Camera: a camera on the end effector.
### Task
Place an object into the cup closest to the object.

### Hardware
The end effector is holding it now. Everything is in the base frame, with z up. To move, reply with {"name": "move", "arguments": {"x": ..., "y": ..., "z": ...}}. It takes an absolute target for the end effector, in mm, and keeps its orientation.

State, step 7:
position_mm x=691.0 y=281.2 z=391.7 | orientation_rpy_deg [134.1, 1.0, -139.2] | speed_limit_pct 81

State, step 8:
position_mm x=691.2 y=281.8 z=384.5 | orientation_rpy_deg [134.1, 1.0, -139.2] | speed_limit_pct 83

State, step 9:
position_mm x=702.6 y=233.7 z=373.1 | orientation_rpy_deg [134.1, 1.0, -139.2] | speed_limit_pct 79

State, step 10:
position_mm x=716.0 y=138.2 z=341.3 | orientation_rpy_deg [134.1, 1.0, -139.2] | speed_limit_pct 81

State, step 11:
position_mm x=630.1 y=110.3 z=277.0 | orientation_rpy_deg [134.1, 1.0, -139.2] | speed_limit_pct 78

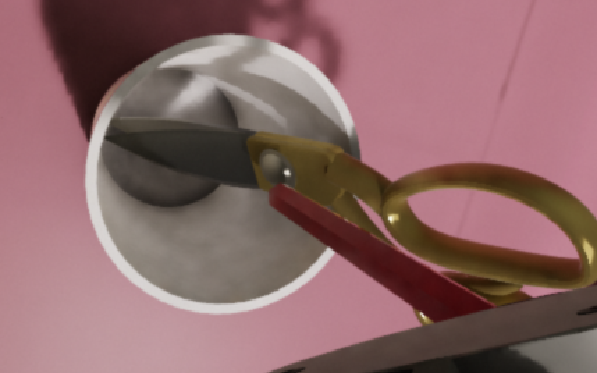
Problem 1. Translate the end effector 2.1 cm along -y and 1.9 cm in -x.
{"name": "move", "arguments": {"x": 611.1, "y": 89.3, "z": 277.0}}
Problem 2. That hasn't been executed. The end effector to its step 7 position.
{"name": "move", "arguments": {"x": 691.0, "y": 281.2, "z": 391.7}}
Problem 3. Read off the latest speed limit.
78%
